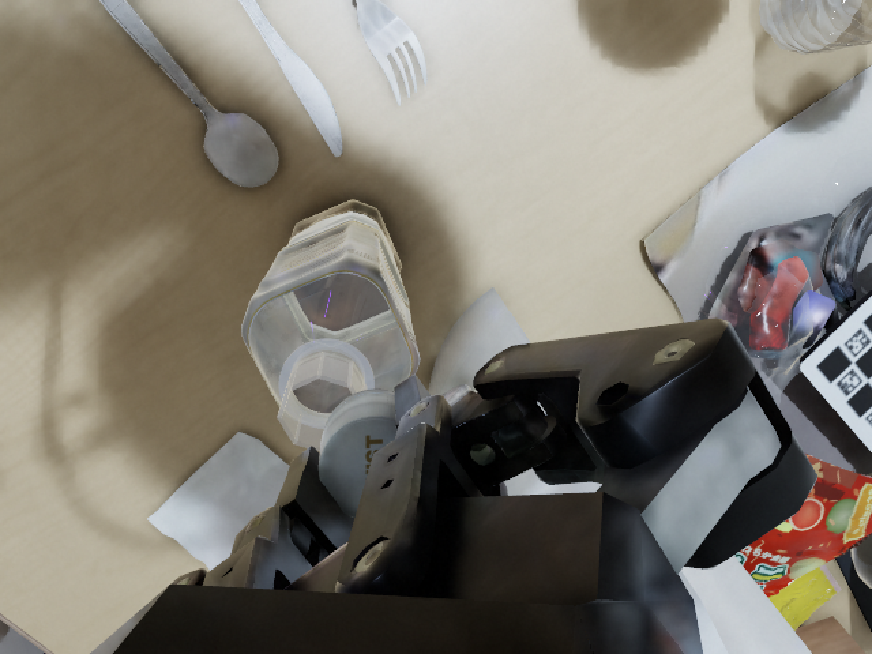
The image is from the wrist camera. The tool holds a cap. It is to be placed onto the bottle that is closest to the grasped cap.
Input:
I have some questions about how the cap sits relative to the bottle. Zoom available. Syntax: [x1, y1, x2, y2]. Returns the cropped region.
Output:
[170, 270, 510, 610]
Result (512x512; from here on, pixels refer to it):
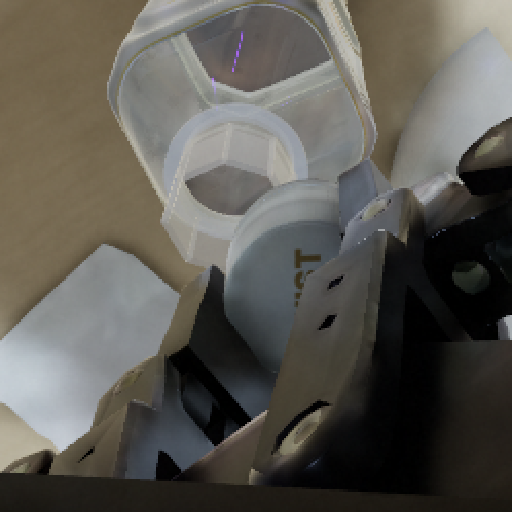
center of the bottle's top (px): (229, 218)
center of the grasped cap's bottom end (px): (307, 257)
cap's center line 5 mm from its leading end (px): (308, 266)
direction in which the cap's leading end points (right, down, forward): [-0.10, -0.16, 0.98]
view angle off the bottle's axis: 28°
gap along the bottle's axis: 5.9 mm
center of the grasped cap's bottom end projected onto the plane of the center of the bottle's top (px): (307, 242)
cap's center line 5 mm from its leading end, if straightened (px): (308, 270)
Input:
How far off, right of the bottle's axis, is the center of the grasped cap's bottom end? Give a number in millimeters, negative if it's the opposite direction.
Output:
15.9
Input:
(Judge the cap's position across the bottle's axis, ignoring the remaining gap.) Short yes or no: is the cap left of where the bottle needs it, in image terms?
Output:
No
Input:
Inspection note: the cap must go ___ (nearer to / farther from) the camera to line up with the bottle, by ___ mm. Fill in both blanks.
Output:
Nearer to, 4.7 mm
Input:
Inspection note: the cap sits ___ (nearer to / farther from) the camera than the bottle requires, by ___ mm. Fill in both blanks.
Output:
Farther from, 4.7 mm
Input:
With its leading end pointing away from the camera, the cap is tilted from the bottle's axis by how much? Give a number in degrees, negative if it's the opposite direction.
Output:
11
